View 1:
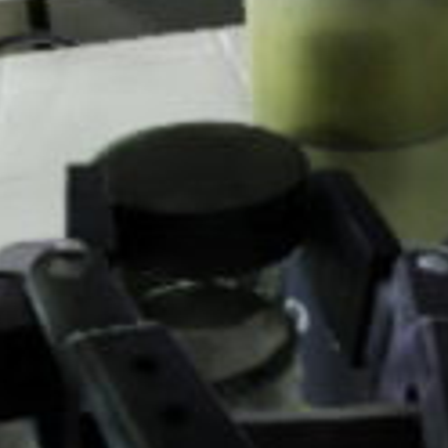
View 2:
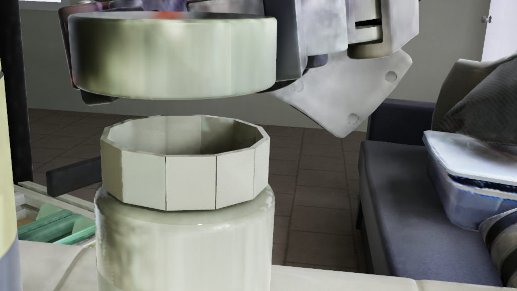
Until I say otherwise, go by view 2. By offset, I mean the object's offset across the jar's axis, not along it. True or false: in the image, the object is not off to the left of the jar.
False
